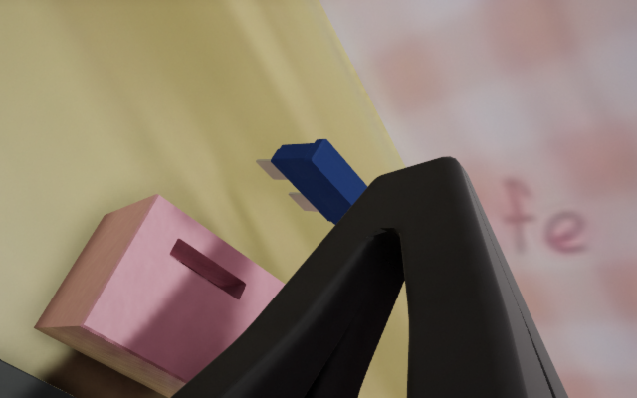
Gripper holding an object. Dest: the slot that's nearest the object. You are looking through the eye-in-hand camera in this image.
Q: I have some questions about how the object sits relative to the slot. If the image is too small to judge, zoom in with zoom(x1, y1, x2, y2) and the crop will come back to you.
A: zoom(90, 38, 450, 398)
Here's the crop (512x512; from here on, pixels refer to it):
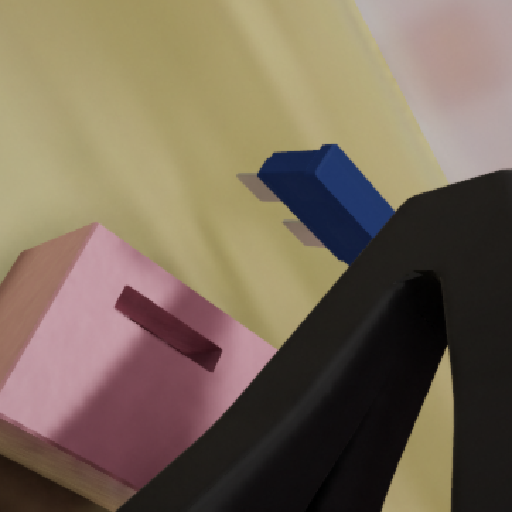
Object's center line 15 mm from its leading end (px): (355, 213)

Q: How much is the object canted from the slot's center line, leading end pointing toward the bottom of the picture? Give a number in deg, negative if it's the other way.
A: -12

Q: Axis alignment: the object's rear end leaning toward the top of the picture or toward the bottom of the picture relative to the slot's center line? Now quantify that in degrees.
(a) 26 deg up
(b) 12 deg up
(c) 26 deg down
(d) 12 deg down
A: d
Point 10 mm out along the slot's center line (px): (208, 323)
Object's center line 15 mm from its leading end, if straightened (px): (354, 184)
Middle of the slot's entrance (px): (170, 329)

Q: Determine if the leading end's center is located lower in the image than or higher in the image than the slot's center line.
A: Higher

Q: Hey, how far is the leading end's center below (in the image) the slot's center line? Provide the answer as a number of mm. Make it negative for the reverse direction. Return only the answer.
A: -12.3
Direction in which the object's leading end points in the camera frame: [-0.66, -0.04, 0.75]
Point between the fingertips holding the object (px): (469, 193)
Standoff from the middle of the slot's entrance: 27.3 mm

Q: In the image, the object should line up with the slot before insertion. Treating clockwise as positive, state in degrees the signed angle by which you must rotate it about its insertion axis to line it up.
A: -2°

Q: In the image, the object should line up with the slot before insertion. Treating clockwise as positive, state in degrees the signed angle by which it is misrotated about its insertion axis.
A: +2°

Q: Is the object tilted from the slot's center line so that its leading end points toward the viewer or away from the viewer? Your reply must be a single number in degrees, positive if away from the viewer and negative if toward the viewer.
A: 2
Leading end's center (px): (272, 210)
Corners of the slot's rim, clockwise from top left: (126, 283), (223, 349), (212, 373), (112, 308)
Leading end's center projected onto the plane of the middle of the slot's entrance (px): (160, 245)
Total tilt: 12 deg
